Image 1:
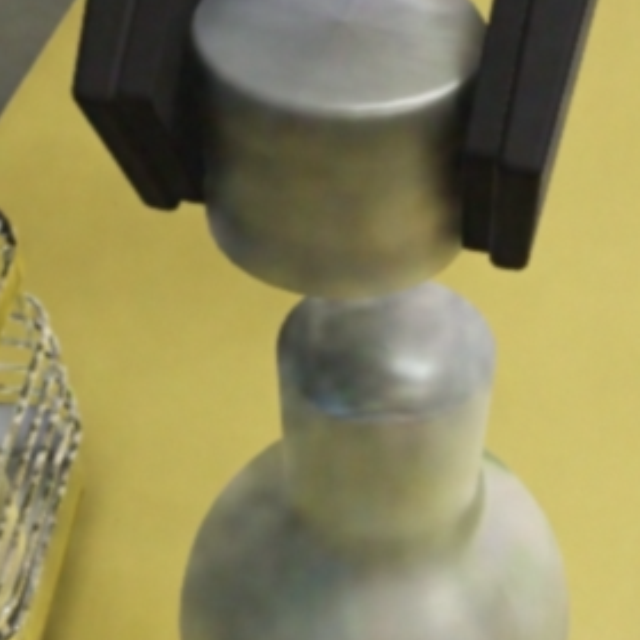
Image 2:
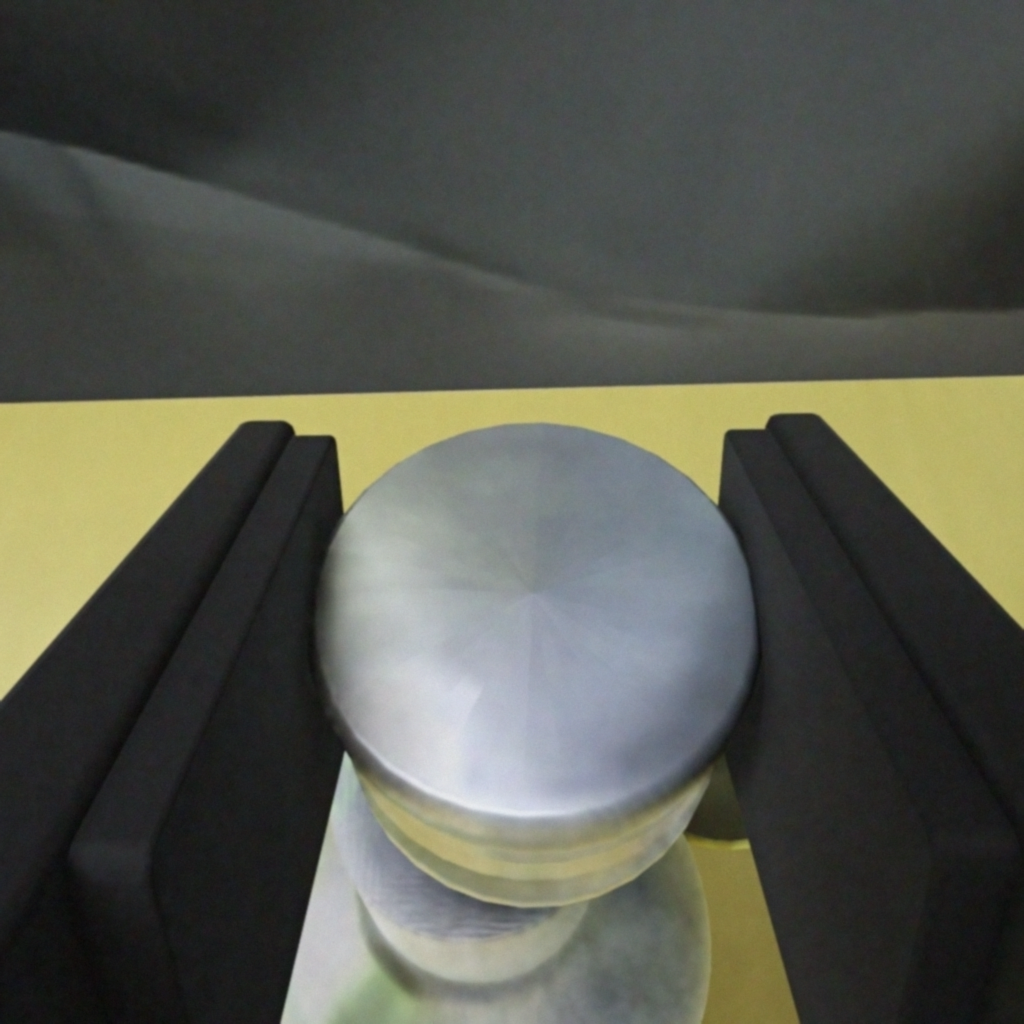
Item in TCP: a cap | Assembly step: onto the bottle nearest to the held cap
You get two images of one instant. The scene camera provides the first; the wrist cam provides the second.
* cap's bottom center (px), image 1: (340, 218)
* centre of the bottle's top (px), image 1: (386, 348)
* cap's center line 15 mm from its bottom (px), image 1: (341, 92)
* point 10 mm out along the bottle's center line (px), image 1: (389, 285)
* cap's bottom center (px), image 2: (532, 722)
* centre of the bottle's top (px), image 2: (470, 791)
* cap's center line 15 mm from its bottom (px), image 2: (533, 643)
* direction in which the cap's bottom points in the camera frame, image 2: [0.01, 0.54, 0.84]
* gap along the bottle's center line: 18.0 mm
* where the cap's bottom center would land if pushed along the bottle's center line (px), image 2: (531, 795)
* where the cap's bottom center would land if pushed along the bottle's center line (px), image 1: (340, 337)
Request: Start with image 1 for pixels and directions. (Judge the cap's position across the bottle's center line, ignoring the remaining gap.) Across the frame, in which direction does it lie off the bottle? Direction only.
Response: left
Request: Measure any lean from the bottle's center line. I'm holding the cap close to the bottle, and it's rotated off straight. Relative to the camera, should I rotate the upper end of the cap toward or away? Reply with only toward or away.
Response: toward
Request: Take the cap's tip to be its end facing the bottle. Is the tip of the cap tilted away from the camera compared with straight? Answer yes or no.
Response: no
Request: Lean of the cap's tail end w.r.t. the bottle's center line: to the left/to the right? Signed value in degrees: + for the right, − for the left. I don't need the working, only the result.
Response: 1
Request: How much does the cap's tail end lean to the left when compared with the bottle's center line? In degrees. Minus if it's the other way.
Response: -1
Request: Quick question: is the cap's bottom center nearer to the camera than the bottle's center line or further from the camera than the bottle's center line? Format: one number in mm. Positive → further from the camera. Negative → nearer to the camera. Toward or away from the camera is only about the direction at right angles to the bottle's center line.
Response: 1.5
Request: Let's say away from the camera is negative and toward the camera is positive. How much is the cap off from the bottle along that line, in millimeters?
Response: -1.5 mm
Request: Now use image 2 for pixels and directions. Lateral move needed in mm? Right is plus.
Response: -5.9 mm
